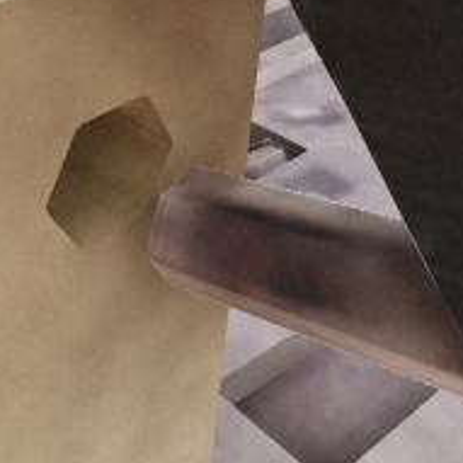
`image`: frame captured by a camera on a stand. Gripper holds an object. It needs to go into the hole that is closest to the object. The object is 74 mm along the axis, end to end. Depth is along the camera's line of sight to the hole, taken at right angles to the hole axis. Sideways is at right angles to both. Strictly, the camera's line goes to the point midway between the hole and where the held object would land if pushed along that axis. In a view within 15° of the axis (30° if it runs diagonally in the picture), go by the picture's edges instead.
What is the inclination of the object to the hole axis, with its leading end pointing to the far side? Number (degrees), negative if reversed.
-4

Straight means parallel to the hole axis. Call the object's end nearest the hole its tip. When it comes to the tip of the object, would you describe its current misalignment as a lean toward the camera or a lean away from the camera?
Toward

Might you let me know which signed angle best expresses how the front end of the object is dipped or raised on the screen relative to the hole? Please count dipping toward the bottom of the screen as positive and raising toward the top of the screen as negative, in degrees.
+15°

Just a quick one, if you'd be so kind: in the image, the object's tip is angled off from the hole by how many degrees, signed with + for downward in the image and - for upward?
+15°

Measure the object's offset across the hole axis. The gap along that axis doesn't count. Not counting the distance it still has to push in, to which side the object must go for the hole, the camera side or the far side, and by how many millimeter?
To the camera side, 7 mm.

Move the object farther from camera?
No

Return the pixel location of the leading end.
[174, 221]

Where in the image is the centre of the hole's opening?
[112, 174]

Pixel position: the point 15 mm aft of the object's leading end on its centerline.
[341, 276]

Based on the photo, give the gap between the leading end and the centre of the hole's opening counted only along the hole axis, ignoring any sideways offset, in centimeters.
0.3

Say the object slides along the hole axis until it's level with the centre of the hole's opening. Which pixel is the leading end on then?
[147, 203]

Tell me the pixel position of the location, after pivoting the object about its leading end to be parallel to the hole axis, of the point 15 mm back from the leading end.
[316, 317]
